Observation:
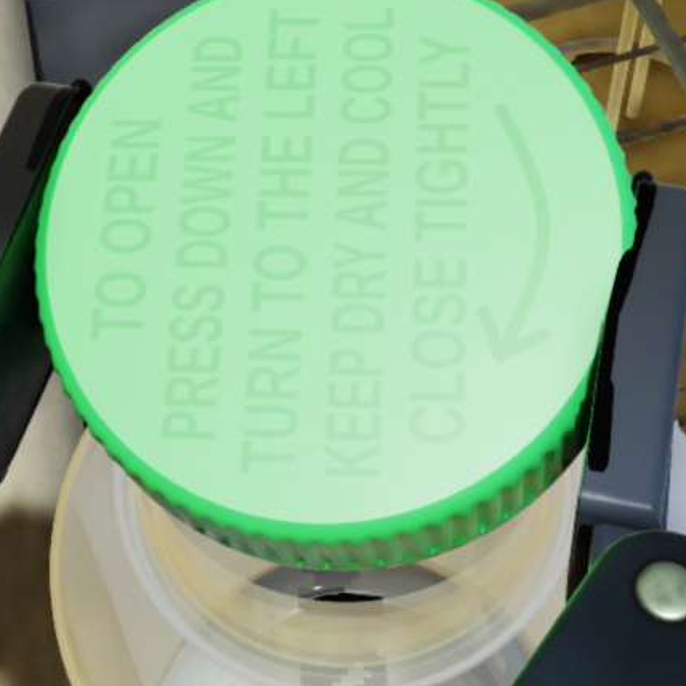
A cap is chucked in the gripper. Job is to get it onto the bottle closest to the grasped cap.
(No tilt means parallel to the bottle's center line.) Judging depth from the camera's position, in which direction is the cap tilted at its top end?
Toward the camera's position
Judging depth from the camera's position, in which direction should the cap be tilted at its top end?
Away from the camera's position
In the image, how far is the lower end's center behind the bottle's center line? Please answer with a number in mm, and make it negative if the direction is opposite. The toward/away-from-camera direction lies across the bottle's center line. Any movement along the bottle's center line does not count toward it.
+5.8
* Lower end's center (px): [347, 278]
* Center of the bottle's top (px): [348, 391]
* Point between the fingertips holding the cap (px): [371, 165]
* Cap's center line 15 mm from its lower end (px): [331, 234]
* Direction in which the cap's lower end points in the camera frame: [0.09, 0.36, 0.93]
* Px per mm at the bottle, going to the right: 9.1
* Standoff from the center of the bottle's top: 14.0 mm
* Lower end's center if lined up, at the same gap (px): [345, 326]
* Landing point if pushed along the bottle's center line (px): [349, 345]
